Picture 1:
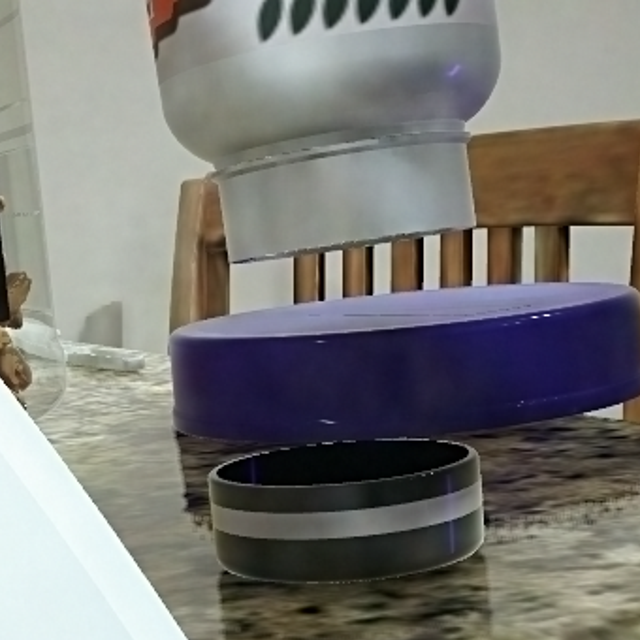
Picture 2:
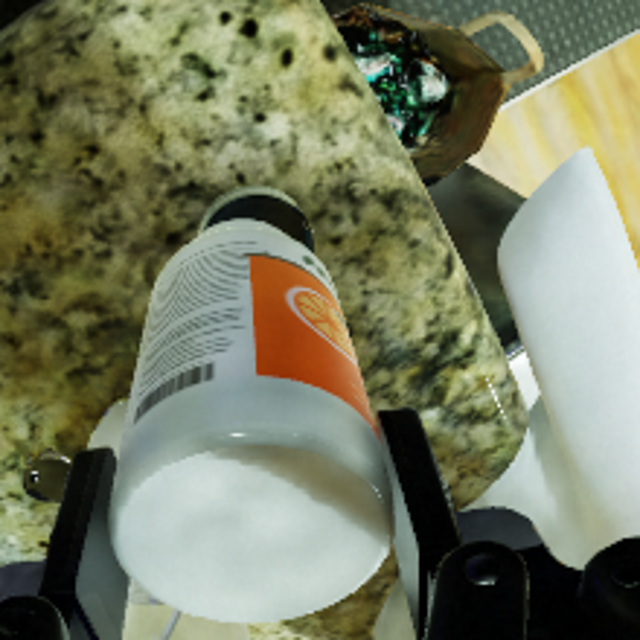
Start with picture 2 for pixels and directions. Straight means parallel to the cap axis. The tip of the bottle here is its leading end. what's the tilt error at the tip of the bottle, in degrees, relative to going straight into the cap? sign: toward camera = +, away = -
+2°

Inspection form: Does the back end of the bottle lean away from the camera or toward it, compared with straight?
The back end leans 2° away from the camera.

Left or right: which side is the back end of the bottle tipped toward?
Left

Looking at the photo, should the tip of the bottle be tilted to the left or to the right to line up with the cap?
To the left.

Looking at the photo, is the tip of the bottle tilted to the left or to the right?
To the right.

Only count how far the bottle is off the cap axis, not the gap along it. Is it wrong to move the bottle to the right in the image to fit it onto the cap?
No

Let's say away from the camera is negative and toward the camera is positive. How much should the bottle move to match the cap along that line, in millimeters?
-5.2 mm
